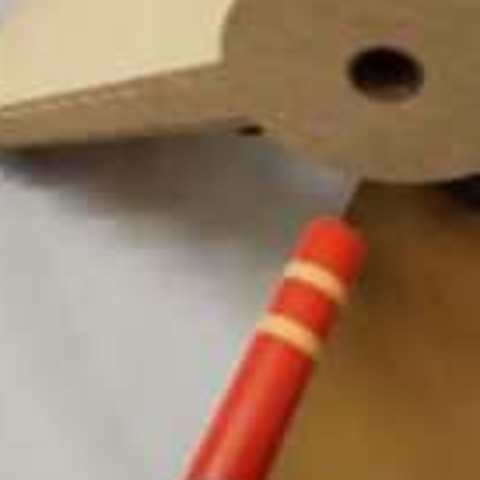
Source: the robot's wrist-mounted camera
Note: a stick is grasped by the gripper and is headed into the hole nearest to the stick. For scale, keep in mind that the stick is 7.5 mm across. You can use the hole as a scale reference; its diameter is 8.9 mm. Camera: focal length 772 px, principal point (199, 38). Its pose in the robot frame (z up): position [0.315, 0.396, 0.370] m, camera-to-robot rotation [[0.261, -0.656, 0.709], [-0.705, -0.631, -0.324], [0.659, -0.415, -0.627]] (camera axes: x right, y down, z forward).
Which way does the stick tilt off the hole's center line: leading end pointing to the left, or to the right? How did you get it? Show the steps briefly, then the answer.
Leading end at (340, 231)
20 mm back along its center line: (267, 387)
If it were straight, that would be at (314, 395)
The difference has a component of 48.6 px to the left
At about 9.86 px/mm, that's 48.6 / 9.86 = 4.9 mm
Its tail end leans asin(4.9 / 20) = 14° that way, so its leading end points to the right
So: right
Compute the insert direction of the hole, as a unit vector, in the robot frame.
[1.00, 0.00, 0.00]
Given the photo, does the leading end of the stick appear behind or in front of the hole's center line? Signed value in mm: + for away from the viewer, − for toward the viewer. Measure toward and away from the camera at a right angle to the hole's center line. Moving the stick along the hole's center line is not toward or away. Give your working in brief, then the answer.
Leading end at (340, 231), hole at (384, 74)
Gap along the axis ≈ 22.9 mm
Pushed straight in, it lands at (361, 95)
Its miss has a component of 24.1 px away from the viewer
Scale that way ≈ 5.13 px/mm
Offset = 24.1 / 5.13 = 4.7 mm
So: 4.7
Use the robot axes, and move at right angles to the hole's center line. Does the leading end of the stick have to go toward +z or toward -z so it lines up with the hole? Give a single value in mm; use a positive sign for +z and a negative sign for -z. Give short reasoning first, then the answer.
Move to the right ≈ 2.6 mm, along [0.00, -0.70, 0.72]
Move away from the viewer ≈ -4.7 mm, along [0.00, -0.72, -0.70]
z: 2.6 × 0.72 + -4.7 × -0.7 = 5.2 mm
So: 5.2
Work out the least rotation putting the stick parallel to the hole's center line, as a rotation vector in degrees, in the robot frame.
[0, 16, 4]
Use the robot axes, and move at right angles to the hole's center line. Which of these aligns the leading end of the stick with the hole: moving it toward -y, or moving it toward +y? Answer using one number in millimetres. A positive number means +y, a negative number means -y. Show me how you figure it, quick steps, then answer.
Move to the right ≈ 2.6 mm, along [0.00, -0.70, 0.72]
Move away from the viewer ≈ -4.7 mm, along [0.00, -0.72, -0.70]
y: 2.6 × -0.7 + -4.7 × -0.72 = 1.6 mm
So: 1.6
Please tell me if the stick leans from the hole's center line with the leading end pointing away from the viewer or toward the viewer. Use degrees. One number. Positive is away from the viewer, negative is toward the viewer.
-8
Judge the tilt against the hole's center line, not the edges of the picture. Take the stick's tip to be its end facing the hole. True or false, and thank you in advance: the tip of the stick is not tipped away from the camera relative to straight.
True
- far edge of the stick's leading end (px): (339, 245)
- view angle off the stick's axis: 64°
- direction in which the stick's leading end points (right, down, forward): [0.48, -0.69, 0.54]
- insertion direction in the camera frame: [0.26, -0.66, 0.71]
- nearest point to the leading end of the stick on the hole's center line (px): (365, 212)
